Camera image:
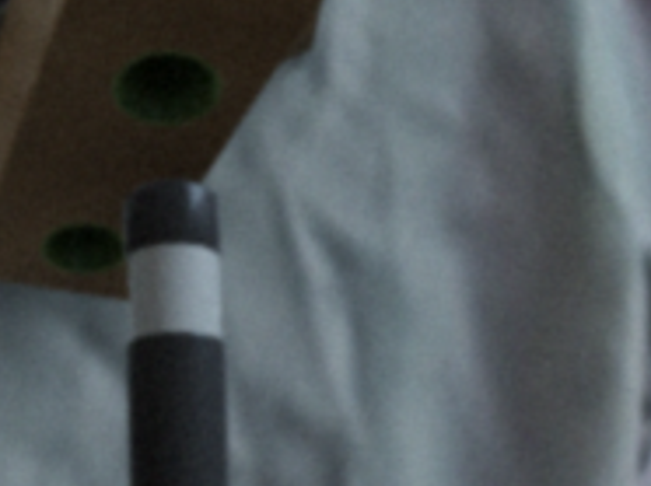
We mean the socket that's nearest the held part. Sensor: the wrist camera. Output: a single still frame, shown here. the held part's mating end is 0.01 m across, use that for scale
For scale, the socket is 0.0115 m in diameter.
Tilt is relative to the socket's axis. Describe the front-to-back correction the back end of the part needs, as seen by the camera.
Leaning toward the camera
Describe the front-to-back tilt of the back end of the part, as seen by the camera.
Leaning away from the camera
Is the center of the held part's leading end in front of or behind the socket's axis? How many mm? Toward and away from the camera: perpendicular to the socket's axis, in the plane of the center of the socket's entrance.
behind, 0.6 mm
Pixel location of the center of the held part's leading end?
(171, 194)
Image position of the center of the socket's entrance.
(166, 89)
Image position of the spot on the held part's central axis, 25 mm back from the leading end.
(177, 426)
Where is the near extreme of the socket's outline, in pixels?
(165, 53)
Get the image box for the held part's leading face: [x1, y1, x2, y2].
[124, 175, 218, 212]
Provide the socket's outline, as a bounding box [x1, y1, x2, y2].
[117, 53, 216, 123]
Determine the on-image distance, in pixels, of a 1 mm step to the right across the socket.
8.9
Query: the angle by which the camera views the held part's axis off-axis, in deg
66.5 degrees
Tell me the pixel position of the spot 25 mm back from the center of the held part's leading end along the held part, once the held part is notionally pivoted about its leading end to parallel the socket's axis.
(177, 403)
